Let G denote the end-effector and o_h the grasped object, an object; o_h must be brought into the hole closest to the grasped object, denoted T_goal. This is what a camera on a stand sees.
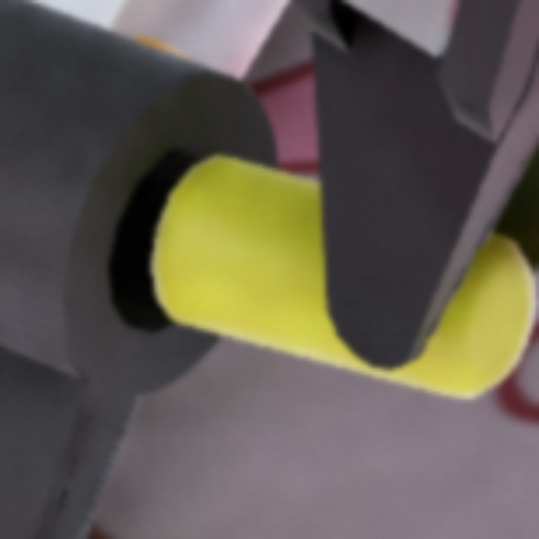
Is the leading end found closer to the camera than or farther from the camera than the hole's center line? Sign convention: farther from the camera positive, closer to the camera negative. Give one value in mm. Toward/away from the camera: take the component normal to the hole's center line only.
-4.4
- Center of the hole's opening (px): (173, 237)
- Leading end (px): (204, 239)
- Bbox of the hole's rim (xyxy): [108, 141, 236, 332]
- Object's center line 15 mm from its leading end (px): (354, 281)
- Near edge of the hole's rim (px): (120, 215)
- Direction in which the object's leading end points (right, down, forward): [-0.81, -0.21, 0.55]
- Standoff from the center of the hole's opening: 5.9 mm
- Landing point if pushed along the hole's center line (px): (149, 217)
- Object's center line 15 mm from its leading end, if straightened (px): (348, 297)
